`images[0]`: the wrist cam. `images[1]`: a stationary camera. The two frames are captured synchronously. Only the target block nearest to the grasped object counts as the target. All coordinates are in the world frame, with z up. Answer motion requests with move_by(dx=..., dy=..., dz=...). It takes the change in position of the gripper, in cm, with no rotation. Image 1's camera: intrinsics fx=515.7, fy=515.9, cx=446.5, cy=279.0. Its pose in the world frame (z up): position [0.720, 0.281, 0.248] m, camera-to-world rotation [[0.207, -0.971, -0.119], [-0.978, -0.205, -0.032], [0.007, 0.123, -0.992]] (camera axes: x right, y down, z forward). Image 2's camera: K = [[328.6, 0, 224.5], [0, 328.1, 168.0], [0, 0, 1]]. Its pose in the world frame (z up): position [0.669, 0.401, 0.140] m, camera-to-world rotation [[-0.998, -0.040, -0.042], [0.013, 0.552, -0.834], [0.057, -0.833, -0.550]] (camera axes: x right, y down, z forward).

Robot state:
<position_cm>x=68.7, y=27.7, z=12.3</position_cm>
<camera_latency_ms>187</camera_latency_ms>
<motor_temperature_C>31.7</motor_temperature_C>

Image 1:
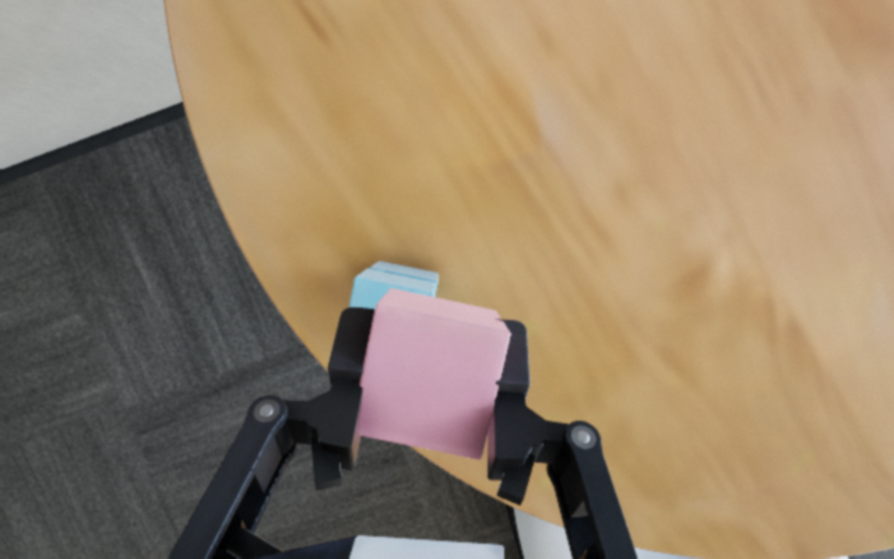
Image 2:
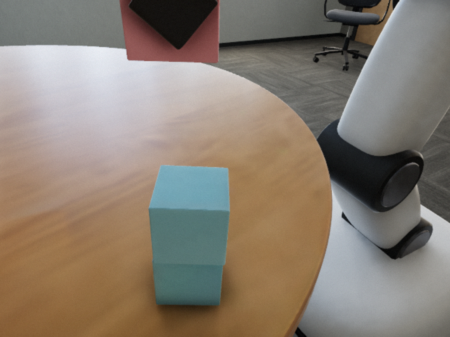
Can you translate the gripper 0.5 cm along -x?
move_by(dx=-0.5, dy=0.0, dz=0.0)
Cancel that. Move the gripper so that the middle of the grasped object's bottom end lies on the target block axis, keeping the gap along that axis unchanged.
move_by(dx=-0.6, dy=1.7, dz=0.0)
